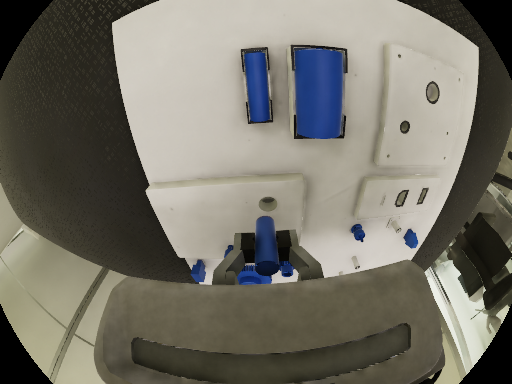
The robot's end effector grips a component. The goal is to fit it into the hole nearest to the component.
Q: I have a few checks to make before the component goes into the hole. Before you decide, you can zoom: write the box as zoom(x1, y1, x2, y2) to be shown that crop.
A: zoom(180, 160, 300, 280)
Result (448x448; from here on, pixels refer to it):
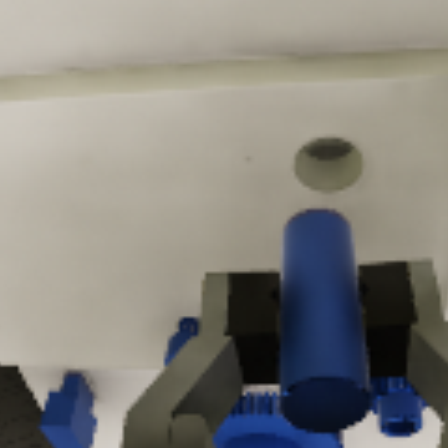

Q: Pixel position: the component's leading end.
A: [317, 235]

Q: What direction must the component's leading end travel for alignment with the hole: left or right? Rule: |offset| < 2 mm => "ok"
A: Right

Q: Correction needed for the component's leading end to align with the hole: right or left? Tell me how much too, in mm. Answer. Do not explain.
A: 3.0 mm right

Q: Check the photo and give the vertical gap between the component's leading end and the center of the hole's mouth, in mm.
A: 19.3

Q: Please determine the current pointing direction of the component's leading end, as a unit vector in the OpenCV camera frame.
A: [0.01, -0.47, 0.88]

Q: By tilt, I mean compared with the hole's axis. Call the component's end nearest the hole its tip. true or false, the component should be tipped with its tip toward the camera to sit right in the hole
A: true

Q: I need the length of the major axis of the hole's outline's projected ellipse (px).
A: 70

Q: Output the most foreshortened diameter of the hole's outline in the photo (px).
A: 55

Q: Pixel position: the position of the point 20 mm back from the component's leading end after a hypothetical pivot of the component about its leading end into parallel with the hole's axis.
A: [318, 303]

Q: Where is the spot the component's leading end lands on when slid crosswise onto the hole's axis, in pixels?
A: [330, 220]

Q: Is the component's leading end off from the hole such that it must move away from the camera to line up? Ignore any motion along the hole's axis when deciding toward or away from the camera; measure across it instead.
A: No

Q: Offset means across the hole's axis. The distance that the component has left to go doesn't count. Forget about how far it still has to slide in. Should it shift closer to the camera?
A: Yes

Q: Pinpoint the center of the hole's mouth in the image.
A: [328, 166]
